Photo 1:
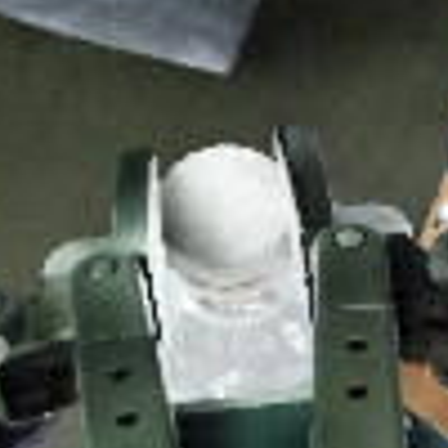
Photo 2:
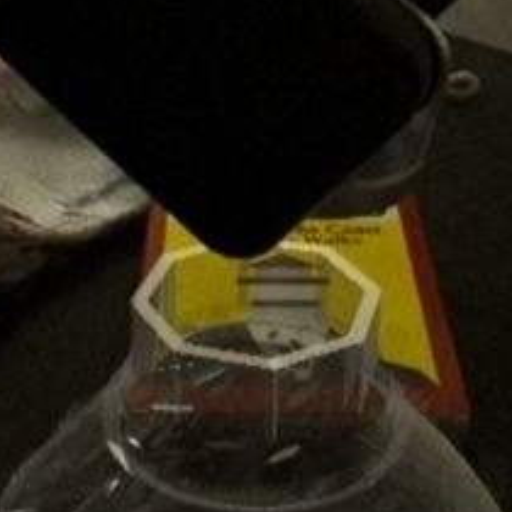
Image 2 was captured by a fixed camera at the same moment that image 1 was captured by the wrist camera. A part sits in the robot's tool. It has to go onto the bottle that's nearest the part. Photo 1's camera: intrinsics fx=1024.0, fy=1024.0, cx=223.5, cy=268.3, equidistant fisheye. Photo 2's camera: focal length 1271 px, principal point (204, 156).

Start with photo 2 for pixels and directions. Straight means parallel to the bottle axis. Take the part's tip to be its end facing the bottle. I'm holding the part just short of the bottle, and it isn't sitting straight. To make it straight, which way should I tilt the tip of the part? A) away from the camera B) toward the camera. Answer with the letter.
B

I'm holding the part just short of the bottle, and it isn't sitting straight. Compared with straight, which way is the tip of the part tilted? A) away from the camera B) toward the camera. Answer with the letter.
A

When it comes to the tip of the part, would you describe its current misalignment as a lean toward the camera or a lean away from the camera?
Away

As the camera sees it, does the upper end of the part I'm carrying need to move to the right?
No

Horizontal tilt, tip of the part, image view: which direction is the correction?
Right

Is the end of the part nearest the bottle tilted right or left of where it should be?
left
